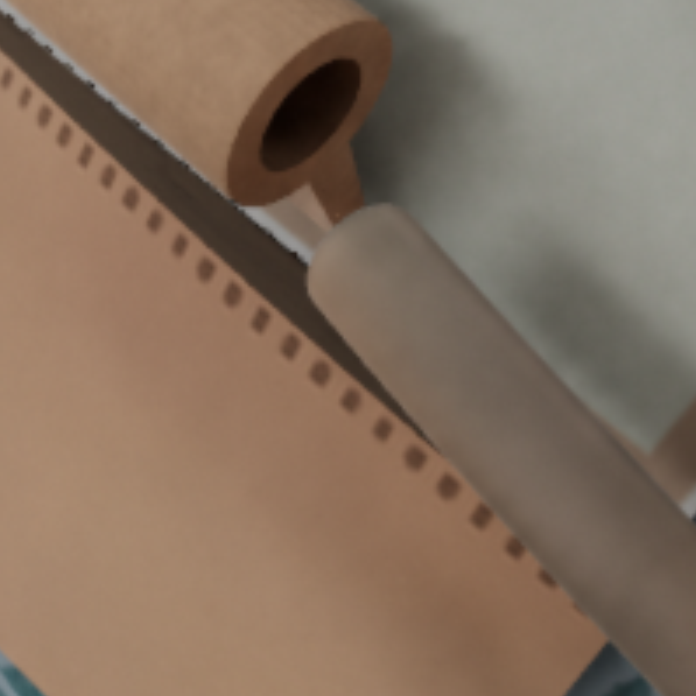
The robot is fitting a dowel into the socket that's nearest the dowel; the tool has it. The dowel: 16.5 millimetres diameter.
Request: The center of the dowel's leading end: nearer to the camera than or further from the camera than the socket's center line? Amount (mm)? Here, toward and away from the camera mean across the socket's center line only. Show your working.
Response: Leading end at (345, 238), socket at (311, 115)
Gap along the axis ≈ 18.6 mm
Pushed straight in, it lands at (254, 160)
Its miss has a component of 14.9 px nearer to the camera
Scale that way ≈ 3.29 px/mm
Offset = 14.9 / 3.29 = 4.5 mm
Answer: 4.5 mm nearer
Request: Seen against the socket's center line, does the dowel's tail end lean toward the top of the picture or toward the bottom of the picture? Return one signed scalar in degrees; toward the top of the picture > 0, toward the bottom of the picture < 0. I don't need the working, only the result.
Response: -7
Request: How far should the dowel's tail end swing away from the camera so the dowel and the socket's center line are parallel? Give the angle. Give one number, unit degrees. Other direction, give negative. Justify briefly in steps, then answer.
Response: If it were straight, the dowel would be seen about 67° from end-on
It's seen about 59° from end-on
Its tail end leans 67 - 59 = 8° nearer to the camera, so its leading end points further from the camera
Answer: 8
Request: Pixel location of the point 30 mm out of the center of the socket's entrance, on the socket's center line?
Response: (461, 239)
